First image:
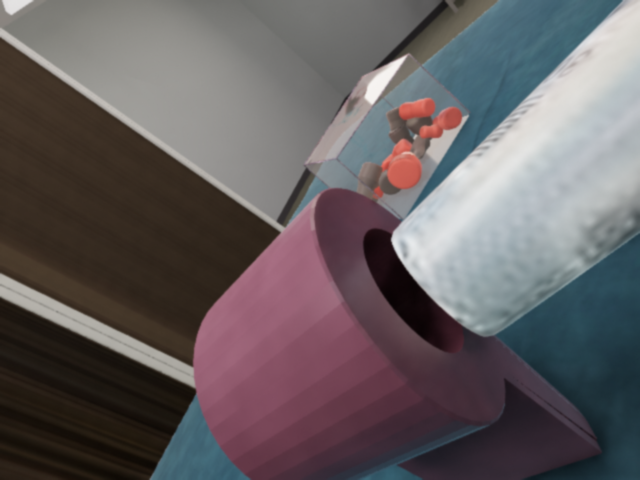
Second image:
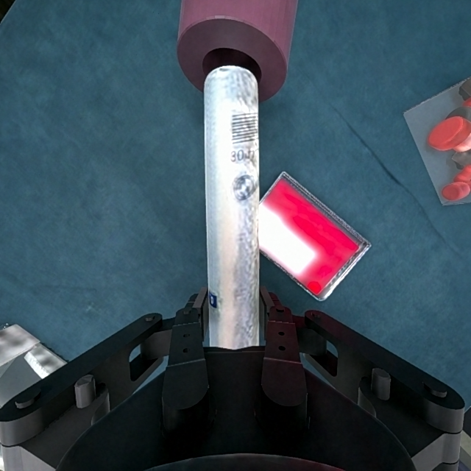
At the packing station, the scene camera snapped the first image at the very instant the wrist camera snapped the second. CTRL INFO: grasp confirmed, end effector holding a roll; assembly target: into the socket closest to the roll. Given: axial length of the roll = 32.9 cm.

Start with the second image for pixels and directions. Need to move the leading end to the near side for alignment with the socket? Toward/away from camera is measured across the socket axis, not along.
yes
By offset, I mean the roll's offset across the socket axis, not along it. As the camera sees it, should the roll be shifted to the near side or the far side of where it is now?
the near side
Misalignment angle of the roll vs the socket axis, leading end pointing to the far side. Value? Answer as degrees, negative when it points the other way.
+1
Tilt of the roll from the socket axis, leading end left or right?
left
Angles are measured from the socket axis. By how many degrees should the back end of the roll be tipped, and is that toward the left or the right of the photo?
9°, toward the left.
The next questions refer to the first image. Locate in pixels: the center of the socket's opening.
(414, 284)
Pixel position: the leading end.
(436, 283)
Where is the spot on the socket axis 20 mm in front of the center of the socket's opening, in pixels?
(479, 237)
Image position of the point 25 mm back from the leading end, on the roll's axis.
(516, 214)
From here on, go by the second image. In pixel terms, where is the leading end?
(230, 84)
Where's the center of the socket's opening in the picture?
(232, 73)
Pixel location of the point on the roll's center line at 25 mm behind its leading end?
(231, 124)
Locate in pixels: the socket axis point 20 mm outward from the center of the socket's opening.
(227, 106)
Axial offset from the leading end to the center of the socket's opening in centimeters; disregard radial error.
0.42 cm
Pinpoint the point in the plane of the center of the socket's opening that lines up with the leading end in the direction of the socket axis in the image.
(231, 77)
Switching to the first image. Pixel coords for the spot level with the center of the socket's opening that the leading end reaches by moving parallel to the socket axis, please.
(424, 292)
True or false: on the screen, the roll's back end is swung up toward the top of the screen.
True
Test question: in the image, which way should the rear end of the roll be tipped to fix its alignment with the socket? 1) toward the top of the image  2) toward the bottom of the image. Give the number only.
2
